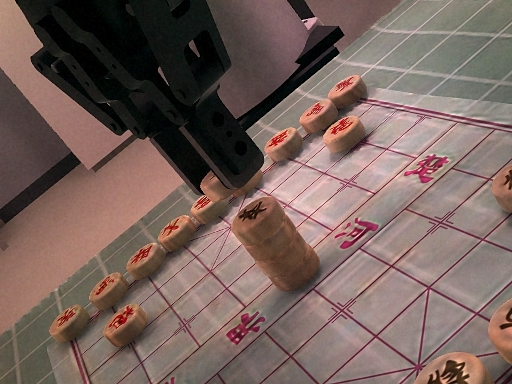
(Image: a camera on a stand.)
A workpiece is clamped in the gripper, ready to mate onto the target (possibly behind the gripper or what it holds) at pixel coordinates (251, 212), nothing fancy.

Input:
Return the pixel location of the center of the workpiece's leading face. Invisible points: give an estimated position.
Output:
(233, 185)

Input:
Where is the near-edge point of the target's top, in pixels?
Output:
(258, 221)

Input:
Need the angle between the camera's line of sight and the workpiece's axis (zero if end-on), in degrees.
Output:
75

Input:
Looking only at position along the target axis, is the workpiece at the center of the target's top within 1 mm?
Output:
No

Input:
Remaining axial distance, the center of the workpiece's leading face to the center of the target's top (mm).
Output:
13.9 mm

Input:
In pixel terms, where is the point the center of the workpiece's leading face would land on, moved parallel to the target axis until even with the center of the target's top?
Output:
(250, 207)

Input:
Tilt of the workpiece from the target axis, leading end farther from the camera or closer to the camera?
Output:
Closer

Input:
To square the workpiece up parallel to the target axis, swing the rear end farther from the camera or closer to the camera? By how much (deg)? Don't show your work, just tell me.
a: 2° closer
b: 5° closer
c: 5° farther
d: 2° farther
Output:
b

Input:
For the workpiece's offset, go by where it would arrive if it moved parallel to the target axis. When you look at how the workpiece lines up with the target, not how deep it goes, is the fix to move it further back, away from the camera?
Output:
No

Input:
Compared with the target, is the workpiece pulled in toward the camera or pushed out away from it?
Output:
Pushed out

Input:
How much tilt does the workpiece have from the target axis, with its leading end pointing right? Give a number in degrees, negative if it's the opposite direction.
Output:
2
